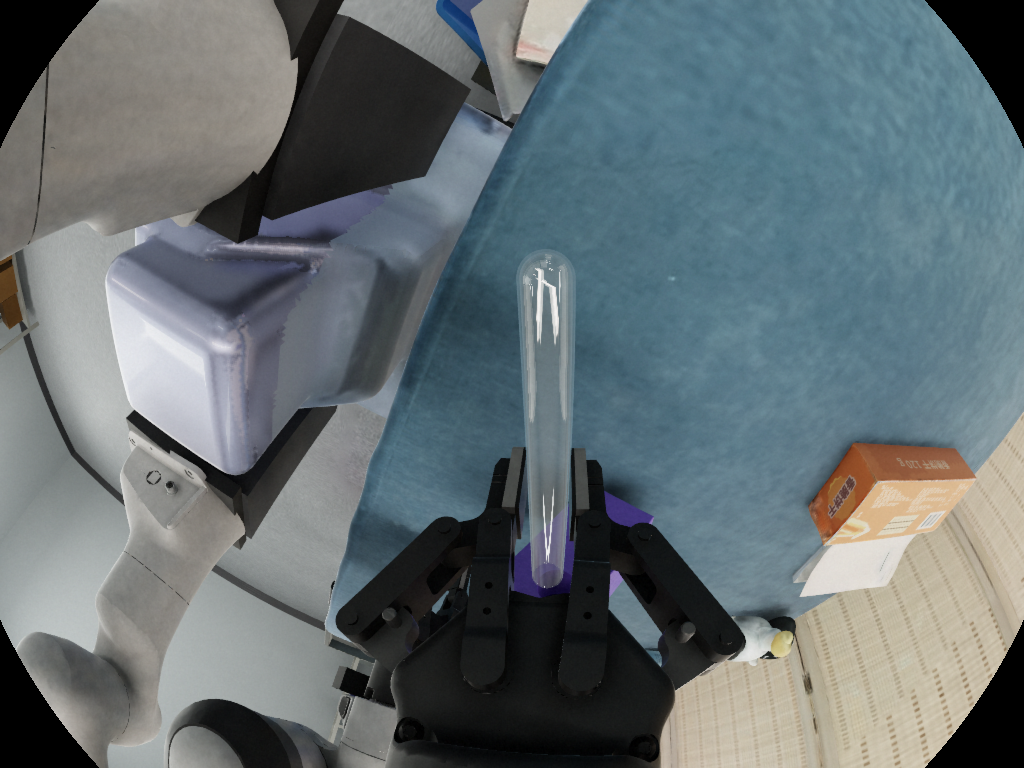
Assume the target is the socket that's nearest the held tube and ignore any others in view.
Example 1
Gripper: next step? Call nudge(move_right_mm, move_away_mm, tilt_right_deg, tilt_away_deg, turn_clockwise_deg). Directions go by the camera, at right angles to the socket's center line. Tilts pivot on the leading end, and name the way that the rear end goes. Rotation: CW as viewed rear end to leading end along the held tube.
nudge(5.7, -4.9, -1, 0, 0)
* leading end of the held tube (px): (547, 575)
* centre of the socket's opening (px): (556, 586)
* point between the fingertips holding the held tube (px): (548, 472)
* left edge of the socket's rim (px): (536, 585)
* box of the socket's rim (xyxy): [536, 569, 575, 602]
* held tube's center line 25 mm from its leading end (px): (547, 555)
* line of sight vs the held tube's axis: 29°
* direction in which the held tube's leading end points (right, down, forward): [0.06, 0.84, 0.54]
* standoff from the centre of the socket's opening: 6 mm
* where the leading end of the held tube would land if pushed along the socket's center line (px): (547, 579)
